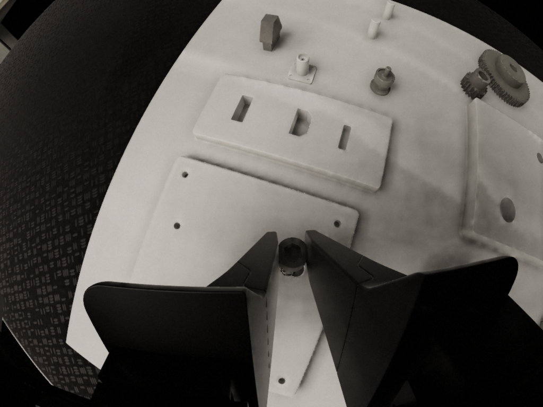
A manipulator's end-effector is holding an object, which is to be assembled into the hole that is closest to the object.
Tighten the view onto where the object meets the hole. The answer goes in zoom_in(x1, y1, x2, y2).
zoom_in(230, 220, 330, 320)
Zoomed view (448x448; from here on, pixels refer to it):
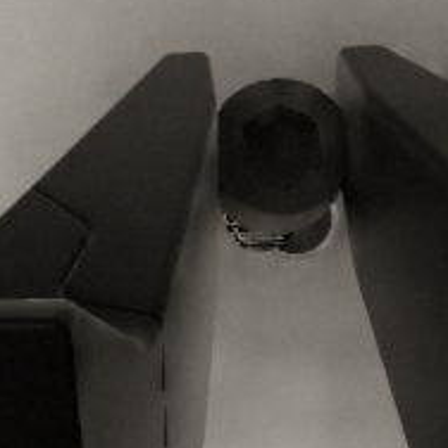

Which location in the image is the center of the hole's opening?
x=298, y=219

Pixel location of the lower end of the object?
x=259, y=215

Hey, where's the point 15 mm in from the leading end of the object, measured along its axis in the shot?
x=270, y=182

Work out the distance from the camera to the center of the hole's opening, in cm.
13.6 cm

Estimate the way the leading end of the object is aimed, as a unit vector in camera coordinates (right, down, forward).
[-0.01, 0.45, 0.89]

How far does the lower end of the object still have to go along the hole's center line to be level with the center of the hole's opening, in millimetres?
Unclear when looking along the axis: roughly 0 to 13 mm. A side view would help.

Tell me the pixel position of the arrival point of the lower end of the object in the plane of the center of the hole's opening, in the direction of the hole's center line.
x=259, y=214

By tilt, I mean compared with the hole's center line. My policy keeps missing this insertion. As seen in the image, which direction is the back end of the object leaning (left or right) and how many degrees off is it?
Right, 4 degrees

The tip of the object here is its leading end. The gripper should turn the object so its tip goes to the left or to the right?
So the tip goes to the right.

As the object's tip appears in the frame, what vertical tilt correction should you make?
Tip tilted up

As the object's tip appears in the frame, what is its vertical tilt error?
Tip tilted down

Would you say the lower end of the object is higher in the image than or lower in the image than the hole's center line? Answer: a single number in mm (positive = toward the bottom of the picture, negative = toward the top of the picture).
-0.6

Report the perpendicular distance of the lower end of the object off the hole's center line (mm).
4.5 mm
